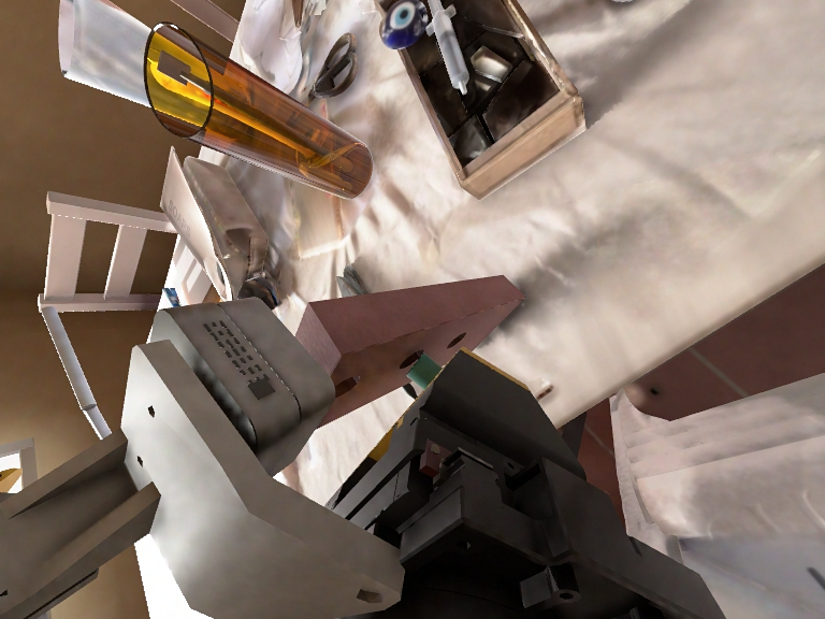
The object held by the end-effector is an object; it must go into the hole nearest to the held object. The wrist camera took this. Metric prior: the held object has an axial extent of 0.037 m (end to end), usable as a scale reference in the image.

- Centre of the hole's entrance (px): [411, 359]
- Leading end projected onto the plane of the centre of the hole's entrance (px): [408, 355]

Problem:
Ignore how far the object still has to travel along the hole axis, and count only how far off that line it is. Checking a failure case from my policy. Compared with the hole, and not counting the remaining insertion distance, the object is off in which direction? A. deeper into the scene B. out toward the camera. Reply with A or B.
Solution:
B

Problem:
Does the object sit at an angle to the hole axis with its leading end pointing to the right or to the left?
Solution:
Left

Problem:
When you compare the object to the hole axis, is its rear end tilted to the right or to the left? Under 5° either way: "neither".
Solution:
Right

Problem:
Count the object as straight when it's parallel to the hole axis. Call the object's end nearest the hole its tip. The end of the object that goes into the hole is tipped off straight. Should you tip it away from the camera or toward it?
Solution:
away

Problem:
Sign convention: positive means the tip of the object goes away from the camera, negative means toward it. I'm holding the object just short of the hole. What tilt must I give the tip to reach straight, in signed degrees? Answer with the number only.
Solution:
14
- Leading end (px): [414, 363]
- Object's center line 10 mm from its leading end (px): [429, 375]
